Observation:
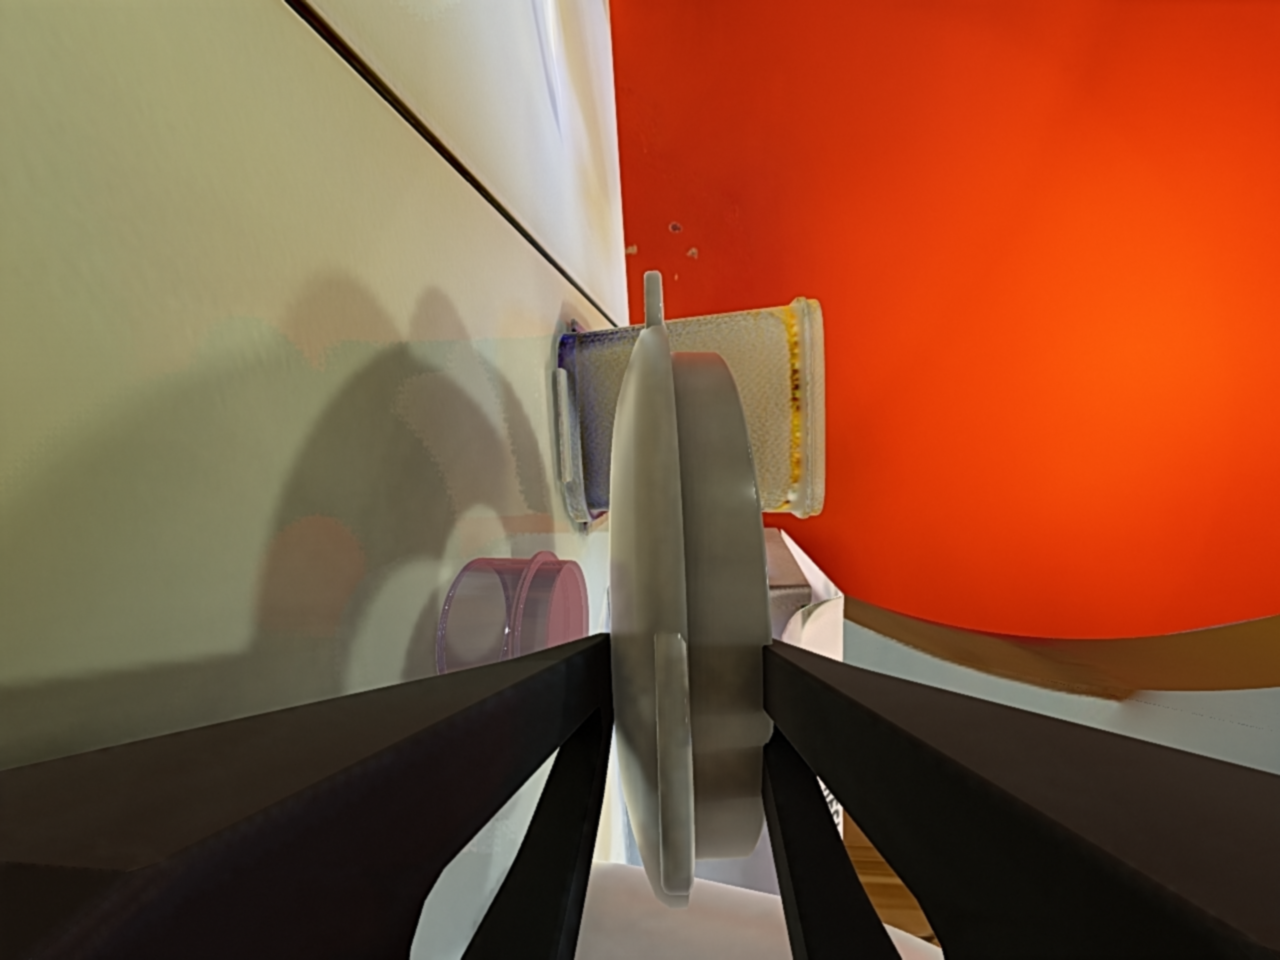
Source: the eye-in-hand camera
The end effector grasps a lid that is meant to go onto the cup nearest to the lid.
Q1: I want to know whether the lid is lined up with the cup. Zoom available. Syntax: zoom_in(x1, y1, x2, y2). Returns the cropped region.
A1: zoom_in(290, 330, 870, 910)
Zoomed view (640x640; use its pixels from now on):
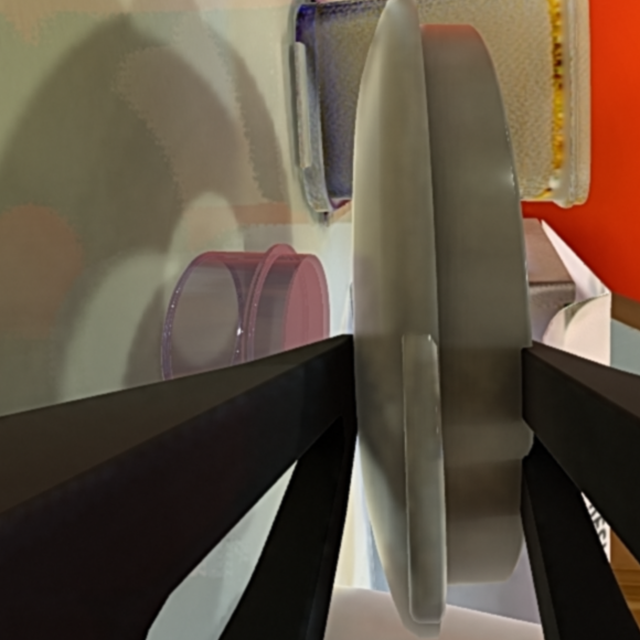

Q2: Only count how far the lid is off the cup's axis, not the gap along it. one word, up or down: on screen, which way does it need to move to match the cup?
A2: down

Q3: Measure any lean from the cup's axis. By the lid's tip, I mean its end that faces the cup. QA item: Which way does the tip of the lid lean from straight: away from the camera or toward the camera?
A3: The tip leans 7° toward the camera.

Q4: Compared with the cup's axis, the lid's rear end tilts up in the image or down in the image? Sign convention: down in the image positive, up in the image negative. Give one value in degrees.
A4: -1

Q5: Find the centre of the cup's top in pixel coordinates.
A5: (310, 331)

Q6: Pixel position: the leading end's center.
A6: (369, 274)

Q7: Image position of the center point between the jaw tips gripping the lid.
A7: (431, 371)

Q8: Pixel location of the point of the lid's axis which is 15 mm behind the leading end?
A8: (426, 272)

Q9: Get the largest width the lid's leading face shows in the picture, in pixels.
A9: 467

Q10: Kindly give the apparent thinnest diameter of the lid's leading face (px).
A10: 30

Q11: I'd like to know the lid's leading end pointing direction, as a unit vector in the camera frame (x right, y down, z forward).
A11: [-1.00, 0.03, 0.02]

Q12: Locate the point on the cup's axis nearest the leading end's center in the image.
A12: (370, 331)

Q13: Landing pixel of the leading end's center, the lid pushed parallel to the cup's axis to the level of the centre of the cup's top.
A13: (310, 274)
